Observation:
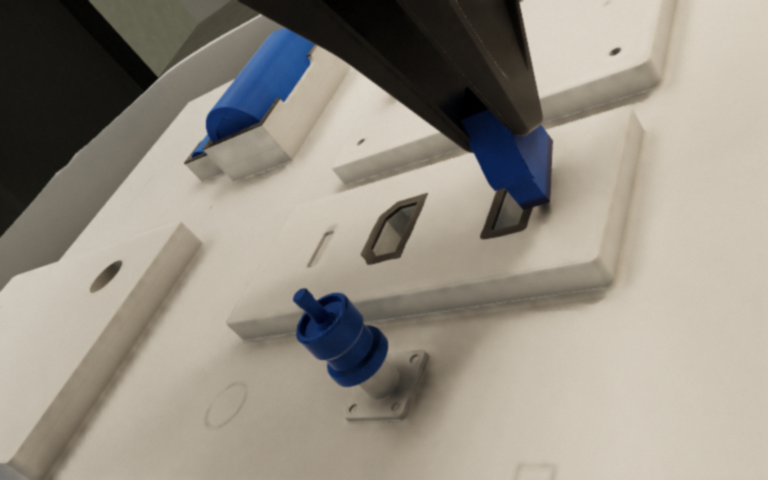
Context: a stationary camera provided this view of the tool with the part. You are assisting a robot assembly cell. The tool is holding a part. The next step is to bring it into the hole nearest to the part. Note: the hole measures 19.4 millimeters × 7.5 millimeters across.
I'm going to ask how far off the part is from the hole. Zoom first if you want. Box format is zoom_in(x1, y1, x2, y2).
zoom_in(420, 50, 660, 290)
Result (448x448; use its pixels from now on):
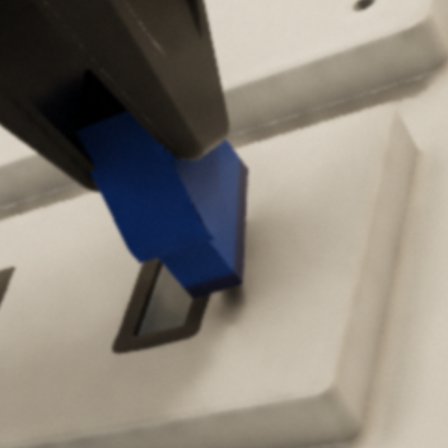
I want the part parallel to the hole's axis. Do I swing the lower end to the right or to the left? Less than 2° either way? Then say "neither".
left
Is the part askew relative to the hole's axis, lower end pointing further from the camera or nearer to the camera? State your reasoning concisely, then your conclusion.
If it were straight, the part would be seen about 58° from end-on
It's seen about 49° from end-on
Its rear end leans 58 - 49 = 9° nearer to the camera, so its lower end points further from the camera
Final answer: further
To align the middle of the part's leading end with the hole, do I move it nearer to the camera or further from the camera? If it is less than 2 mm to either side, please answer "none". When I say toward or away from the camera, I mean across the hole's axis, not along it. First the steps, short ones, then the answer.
Lower end at (220, 232), hole at (175, 276)
Gap along the axis ≈ 4.5 mm
Pushed straight in, it lands at (238, 258)
Its miss has a component of 19.0 px nearer to the camera
Scale that way ≈ 4.39 px/mm
Offset = 19.0 / 4.39 = 4.3 mm
Final answer: further
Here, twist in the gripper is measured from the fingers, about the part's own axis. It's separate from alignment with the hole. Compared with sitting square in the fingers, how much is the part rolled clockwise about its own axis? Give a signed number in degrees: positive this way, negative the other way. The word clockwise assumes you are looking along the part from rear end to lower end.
0
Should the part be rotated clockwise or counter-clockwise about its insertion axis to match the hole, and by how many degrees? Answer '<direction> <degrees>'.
clockwise 6
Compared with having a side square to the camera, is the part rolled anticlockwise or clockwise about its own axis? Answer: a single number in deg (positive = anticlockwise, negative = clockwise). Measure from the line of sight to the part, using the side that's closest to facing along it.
-29
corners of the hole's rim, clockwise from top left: (168, 231), (218, 218), (184, 325), (131, 337)
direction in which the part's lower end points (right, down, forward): [0.59, 0.55, 0.59]
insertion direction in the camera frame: [0.56, 0.67, 0.48]
